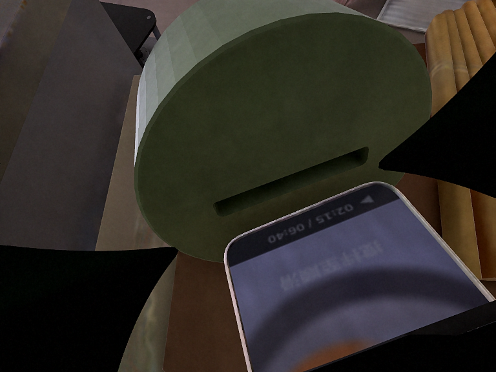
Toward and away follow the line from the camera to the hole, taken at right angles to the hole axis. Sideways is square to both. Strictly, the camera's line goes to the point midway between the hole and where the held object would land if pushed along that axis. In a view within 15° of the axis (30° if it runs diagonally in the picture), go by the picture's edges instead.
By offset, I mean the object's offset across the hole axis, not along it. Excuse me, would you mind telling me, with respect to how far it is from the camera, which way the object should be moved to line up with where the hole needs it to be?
Nearer the camera
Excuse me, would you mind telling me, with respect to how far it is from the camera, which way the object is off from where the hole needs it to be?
Too far from the camera
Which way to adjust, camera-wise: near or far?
Near.
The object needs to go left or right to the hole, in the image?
Right
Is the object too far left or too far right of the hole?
left
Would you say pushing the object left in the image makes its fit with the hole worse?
Yes
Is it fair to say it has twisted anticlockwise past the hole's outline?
Yes
